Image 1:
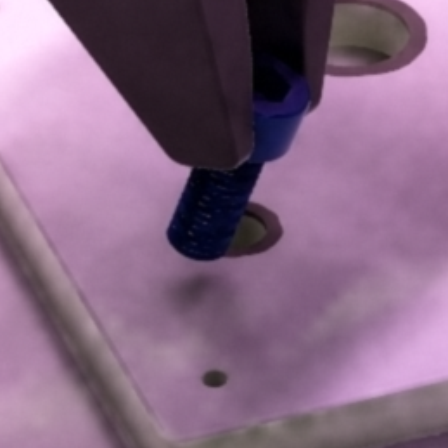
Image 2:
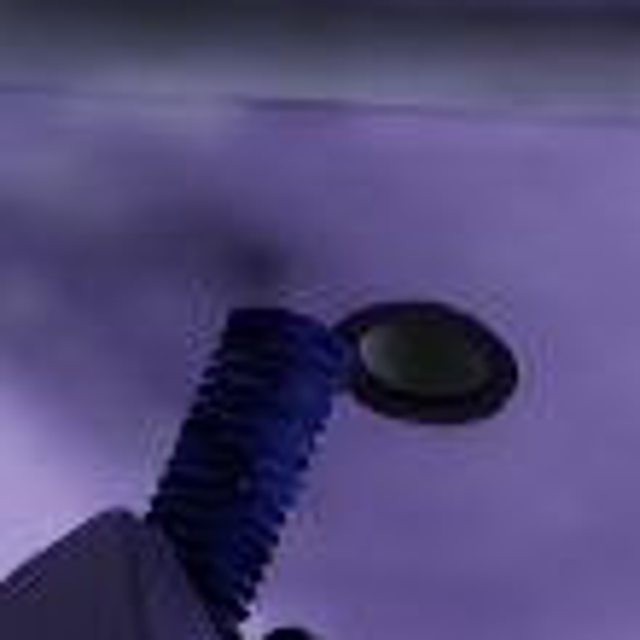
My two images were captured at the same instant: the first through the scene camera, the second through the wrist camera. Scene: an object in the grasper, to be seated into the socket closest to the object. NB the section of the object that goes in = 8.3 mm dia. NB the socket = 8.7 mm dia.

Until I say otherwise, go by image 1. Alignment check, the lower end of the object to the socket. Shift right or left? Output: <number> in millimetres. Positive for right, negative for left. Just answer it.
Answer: 5
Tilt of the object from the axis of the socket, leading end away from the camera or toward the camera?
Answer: Away
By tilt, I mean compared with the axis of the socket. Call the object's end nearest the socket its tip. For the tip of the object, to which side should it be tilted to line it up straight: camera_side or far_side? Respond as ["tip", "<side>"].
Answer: ["tip", "camera_side"]
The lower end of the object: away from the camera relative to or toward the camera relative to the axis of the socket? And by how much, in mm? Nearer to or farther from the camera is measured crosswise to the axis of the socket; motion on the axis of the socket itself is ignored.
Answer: 9 mm toward
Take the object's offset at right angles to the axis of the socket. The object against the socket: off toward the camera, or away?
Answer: toward the camera
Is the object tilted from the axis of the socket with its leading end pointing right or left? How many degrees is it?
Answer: 17° left
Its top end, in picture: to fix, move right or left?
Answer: left
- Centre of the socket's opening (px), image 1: [233, 228]
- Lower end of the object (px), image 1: [196, 241]
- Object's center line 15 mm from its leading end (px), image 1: [231, 158]
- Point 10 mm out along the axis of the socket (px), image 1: [233, 166]
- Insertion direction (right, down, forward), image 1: [0.00, 0.83, 0.56]
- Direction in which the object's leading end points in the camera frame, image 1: [-0.29, 0.73, 0.62]
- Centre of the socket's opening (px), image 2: [422, 365]
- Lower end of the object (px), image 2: [291, 335]
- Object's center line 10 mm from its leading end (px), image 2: [233, 477]
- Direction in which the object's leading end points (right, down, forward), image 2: [0.37, -0.81, 0.45]
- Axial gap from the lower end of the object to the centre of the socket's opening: 5 mm
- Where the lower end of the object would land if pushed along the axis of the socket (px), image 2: [306, 280]
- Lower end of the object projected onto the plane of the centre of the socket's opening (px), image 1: [196, 269]
